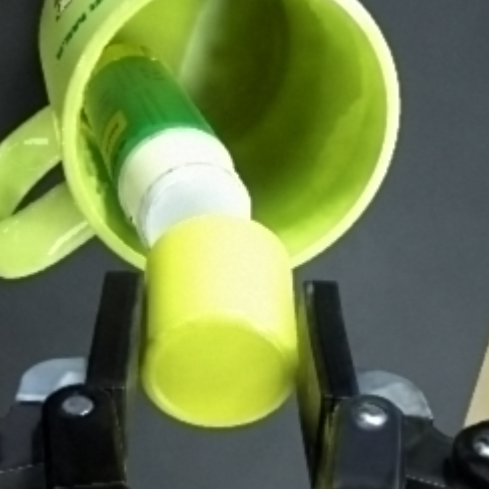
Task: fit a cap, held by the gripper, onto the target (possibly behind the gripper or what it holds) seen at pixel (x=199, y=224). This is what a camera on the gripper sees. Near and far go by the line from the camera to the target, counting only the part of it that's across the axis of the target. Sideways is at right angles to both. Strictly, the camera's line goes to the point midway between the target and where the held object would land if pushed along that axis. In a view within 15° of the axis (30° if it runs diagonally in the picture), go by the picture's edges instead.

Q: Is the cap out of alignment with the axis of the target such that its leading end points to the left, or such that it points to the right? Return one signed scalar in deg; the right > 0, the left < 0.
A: +17

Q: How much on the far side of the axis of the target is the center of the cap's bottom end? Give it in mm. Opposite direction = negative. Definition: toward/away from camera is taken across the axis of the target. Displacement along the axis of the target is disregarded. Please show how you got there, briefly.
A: Leading end at (217, 271), target at (199, 224)
Gap along the axis ≈ 20.1 mm
Pushed straight on, it lands at (197, 232)
Its miss has a component of 5.8 px further from the camera
Scale that way ≈ 3.91 px/mm
Offset = 5.8 / 3.91 = 1.5 mm
=> +1.5

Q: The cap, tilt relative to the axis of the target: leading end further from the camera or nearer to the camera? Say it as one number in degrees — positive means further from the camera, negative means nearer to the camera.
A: -7
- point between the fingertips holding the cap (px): (217, 313)
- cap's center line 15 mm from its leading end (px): (218, 321)
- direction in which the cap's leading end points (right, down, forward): [-0.01, -0.55, 0.84]
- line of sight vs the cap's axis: 41 deg
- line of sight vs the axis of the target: 27 deg
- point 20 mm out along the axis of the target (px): (219, 263)
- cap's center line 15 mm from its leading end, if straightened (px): (235, 305)
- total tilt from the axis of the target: 19 deg
